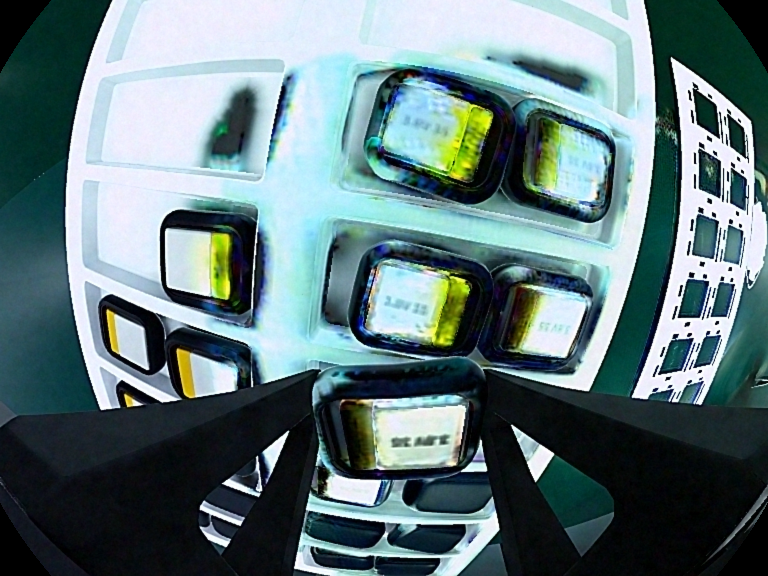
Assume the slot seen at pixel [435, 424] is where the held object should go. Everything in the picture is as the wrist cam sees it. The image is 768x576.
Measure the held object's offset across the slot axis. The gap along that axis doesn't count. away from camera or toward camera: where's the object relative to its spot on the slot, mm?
toward camera, 32.7 mm
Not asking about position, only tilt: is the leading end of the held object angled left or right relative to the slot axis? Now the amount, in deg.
Left, 0.6°
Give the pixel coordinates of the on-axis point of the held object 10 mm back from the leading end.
[397, 431]
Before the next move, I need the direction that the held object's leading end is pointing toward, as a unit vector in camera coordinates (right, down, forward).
[0.02, -0.28, 0.96]
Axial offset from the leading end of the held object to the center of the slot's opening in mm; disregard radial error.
26.9 mm
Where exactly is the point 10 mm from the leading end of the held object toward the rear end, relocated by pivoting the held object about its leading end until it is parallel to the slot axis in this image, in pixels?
[397, 431]
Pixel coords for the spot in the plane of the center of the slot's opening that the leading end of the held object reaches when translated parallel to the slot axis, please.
[396, 365]
